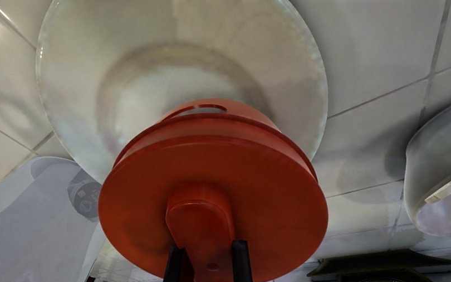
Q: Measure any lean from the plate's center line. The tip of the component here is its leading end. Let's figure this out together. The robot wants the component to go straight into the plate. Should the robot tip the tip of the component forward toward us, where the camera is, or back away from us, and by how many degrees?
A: Forward toward us, 11 degrees.
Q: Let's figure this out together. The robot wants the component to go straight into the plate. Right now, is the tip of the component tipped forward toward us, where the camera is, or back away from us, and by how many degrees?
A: Back away from us, 11 degrees.
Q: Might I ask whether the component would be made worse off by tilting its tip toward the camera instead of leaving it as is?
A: No
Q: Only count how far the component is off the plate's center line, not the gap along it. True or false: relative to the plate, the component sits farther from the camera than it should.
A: True
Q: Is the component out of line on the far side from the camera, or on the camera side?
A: On the far side from the camera, 8 mm.
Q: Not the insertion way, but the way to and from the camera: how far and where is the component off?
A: 8 mm too far from the camera
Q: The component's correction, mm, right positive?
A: -26 mm
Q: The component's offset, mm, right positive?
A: 26 mm
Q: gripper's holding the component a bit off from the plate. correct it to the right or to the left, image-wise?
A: to the left
